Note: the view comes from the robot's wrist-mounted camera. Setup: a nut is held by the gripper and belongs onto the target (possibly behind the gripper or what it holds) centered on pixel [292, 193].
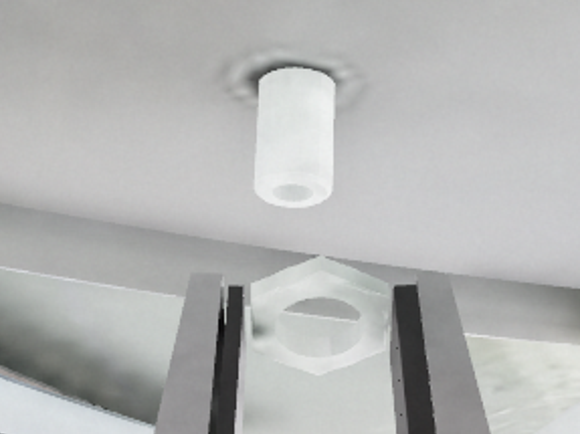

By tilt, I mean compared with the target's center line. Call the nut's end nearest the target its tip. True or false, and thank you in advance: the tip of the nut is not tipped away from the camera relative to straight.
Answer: False
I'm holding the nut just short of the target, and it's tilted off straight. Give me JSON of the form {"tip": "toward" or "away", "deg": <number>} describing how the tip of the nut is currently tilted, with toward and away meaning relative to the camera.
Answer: {"tip": "away", "deg": 24}
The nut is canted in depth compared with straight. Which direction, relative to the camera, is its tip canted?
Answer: Away from the camera
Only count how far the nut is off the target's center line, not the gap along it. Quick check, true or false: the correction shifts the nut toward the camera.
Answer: False
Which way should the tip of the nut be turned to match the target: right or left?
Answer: Right
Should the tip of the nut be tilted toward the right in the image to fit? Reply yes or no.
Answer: yes
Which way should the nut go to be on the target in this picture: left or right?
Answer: left
